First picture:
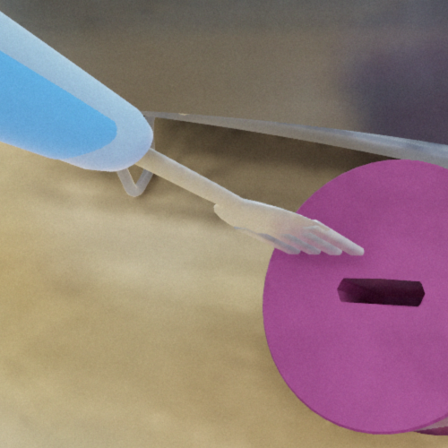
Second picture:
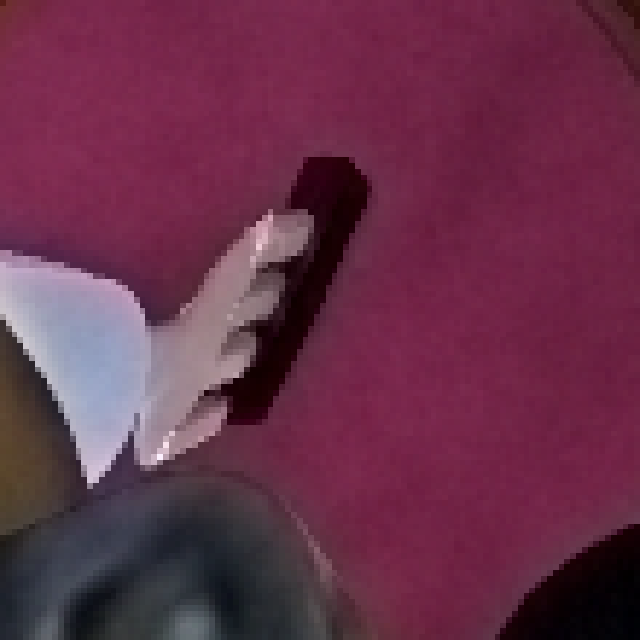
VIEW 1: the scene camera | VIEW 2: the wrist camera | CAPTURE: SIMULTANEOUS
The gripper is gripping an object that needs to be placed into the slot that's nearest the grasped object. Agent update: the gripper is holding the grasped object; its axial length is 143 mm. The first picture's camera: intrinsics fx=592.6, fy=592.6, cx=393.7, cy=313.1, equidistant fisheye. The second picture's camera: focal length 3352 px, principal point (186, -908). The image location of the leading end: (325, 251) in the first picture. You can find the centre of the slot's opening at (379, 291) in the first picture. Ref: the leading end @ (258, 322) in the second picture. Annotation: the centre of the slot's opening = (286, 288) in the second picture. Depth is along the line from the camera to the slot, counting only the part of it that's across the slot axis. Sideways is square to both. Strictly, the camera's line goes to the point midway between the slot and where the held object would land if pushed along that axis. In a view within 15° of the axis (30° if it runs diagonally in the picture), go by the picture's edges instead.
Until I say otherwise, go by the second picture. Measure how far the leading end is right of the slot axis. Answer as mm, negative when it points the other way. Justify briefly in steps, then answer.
Leading end at (258, 322), slot at (286, 288)
Gap along the axis ≈ 28.0 mm
Pushed straight in, it lands at (322, 303)
Its miss has a component of 36.0 px right
Scale that way ≈ 11.87 px/mm
Offset = 36.0 / 11.87 = 3.0 mm
Answer: 3.0

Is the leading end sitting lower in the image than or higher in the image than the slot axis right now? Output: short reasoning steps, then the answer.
Leading end at (258, 322), slot at (286, 288)
Gap along the axis ≈ 28.0 mm
Pushed straight in, it lands at (322, 303)
Its miss has a component of 14.5 px down in the image
Scale that way ≈ 12.79 px/mm
Offset = 14.5 / 12.79 = 1.1 mm
Answer: Lower

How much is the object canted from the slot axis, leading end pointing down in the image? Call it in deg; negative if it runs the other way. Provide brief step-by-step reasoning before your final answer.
Leading end at (258, 322)
50 mm back along its center line: (97, 382)
If it were straight, that would be at (101, 367)
The difference has a component of 15.1 px down in the image
At about 17.49 px/mm, that's 15.1 / 17.49 = 0.9 mm
Its rear end leans asin(0.9 / 50) = 1° that way, so its leading end points up in the image
Answer: -1
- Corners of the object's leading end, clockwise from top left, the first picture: (289, 247), (365, 248), (364, 256), (288, 254)
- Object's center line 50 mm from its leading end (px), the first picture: (156, 165)
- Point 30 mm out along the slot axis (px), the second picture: (212, 306)
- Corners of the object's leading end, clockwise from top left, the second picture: (299, 208), (318, 218), (216, 437), (197, 426)
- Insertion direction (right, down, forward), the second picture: [0.21, 0.29, 0.93]
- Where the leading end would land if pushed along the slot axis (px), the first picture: (379, 278)

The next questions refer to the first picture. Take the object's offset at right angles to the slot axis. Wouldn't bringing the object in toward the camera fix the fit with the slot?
Yes

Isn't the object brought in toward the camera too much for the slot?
No
